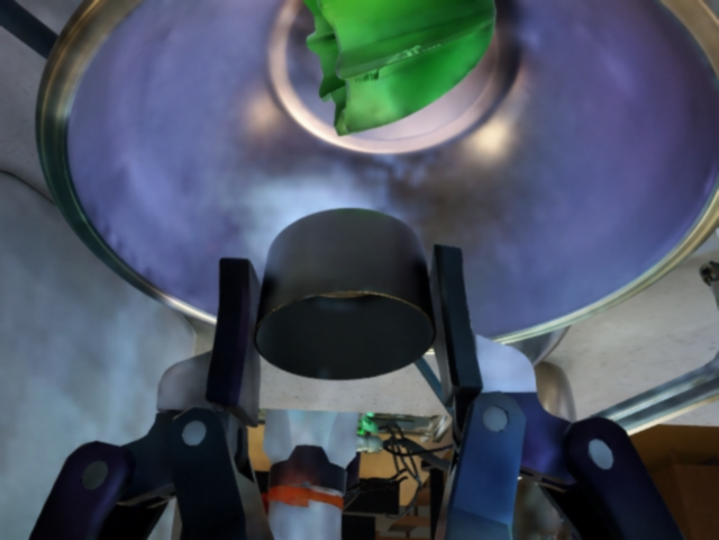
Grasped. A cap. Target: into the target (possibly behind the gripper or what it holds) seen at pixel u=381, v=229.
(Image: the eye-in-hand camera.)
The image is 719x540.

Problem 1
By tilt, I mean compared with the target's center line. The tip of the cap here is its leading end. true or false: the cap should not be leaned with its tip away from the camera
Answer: true
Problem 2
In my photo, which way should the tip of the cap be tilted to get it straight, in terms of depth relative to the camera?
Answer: Toward the camera
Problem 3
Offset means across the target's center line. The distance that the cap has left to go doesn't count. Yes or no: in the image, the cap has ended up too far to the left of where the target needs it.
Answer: Yes
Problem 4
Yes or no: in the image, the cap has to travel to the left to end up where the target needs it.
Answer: No
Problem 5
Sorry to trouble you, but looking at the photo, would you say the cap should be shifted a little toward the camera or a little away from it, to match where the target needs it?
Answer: away
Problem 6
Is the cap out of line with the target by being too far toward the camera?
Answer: Yes
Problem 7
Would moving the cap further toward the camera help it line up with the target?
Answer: No
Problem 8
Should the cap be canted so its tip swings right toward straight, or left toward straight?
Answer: Right
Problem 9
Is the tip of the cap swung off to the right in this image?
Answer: No.
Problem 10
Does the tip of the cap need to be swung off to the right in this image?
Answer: Yes.
